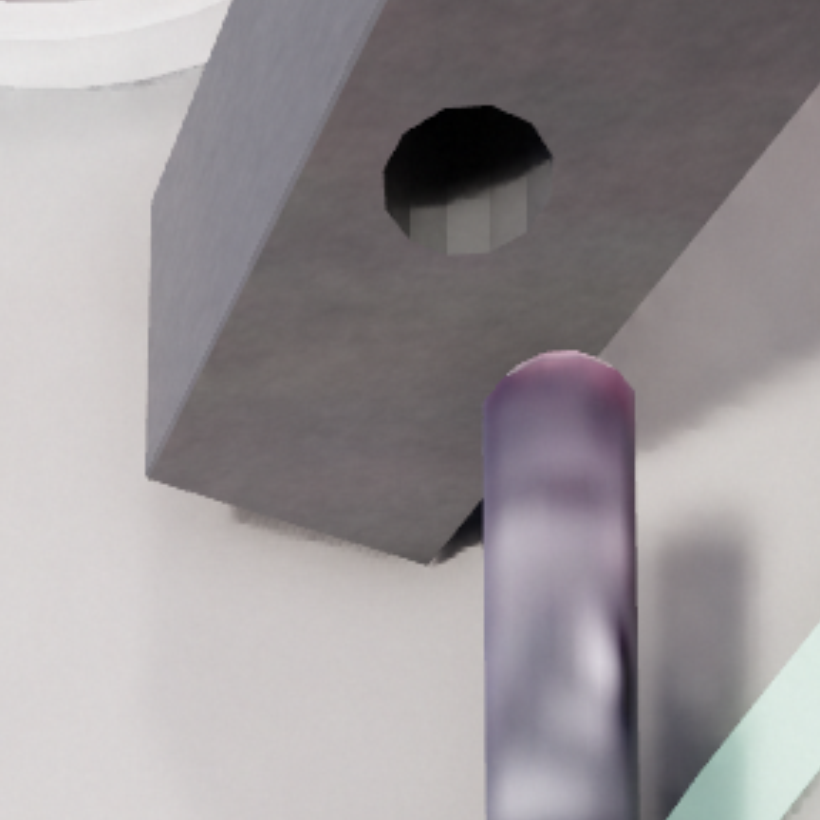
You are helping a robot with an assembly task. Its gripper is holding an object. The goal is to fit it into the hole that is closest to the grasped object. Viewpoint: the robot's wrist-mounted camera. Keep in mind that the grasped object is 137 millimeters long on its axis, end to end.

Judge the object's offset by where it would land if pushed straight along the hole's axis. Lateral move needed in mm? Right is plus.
-6.4 mm
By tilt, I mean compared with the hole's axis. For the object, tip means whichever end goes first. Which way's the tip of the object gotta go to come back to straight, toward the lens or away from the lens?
Away
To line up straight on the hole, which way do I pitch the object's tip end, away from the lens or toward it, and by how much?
Away from the lens, 6°
